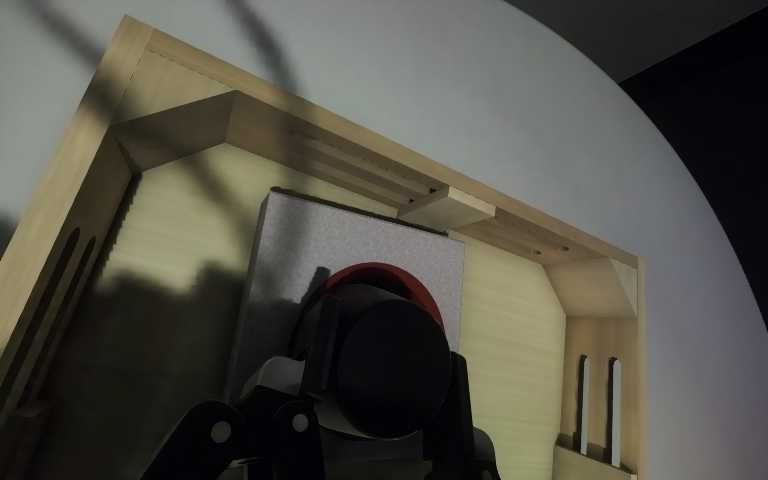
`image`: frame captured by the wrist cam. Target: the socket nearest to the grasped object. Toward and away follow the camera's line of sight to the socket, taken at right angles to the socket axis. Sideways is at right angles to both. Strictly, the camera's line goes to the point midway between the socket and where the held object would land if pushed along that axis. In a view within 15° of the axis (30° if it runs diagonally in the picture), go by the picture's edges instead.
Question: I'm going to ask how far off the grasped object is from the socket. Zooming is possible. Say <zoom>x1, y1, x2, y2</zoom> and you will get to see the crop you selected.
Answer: <zoom>140, 160, 460, 480</zoom>
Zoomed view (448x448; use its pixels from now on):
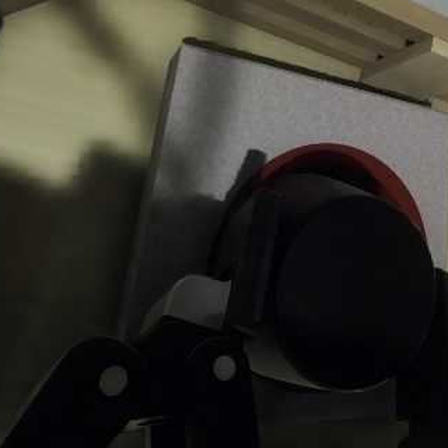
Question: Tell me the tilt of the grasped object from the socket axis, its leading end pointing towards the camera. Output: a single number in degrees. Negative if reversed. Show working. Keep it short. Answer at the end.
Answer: If it were straight, the grasped object would be seen about 25° from end-on
It's seen about 24° from end-on
Its rear end leans 25 - 24 = 1° nearer to the camera, so its leading end points further from the camera
Answer: -1
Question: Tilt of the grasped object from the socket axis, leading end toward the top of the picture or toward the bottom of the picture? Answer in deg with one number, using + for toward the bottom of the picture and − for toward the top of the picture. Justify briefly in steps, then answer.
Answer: Leading end at (303, 272)
30 mm back along its center line: (347, 286)
If it were straight, that would be at (349, 285)
The difference has a component of 0.7 px toward the bottom of the picture
At about 3.99 px/mm, that's 0.7 / 3.99 = 0.2 mm
Its rear end leans asin(0.2 / 30) = 0° that way
Answer: 0
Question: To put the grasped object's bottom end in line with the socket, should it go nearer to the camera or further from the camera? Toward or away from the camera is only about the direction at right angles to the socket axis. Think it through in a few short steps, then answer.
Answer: Leading end at (303, 272), socket at (331, 263)
Gap along the axis ≈ 1.8 mm
Pushed straight in, it lands at (301, 271)
Its miss has a component of 27.2 px nearer to the camera
Scale that way ≈ 2.78 px/mm
Offset = 27.2 / 2.78 = 9.8 mm
Answer: Further
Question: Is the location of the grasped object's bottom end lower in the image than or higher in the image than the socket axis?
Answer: Lower
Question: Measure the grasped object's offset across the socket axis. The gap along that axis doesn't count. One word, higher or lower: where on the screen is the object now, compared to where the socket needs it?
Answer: lower
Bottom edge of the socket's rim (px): (304, 371)
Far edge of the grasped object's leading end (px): (384, 292)
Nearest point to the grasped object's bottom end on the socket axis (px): (333, 263)
